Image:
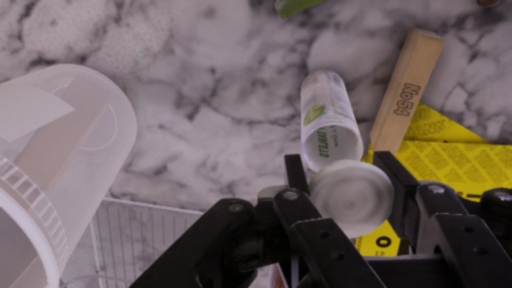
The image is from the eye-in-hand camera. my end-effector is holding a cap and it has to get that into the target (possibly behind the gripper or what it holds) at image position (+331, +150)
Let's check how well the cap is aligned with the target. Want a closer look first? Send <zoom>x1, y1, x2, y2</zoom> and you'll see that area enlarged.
<zoom>260, 70, 430, 240</zoom>
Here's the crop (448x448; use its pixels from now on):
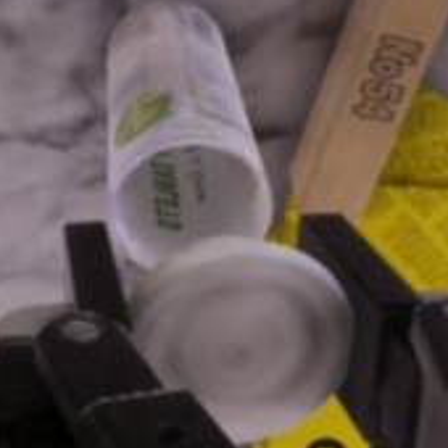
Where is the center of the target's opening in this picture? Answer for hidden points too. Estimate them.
(189, 212)
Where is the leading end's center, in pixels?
(220, 312)
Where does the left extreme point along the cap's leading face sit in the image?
(133, 329)
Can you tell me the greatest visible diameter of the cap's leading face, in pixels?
179
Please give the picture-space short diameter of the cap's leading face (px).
144
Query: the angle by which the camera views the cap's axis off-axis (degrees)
36
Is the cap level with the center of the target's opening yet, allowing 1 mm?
No
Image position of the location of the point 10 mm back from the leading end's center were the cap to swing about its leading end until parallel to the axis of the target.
(226, 352)
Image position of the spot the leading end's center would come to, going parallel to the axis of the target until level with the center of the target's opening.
(202, 208)
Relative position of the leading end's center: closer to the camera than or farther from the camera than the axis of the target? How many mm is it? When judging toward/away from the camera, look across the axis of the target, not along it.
0.4 mm closer
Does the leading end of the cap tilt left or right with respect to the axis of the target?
Left
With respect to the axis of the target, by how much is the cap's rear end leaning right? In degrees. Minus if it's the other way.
7
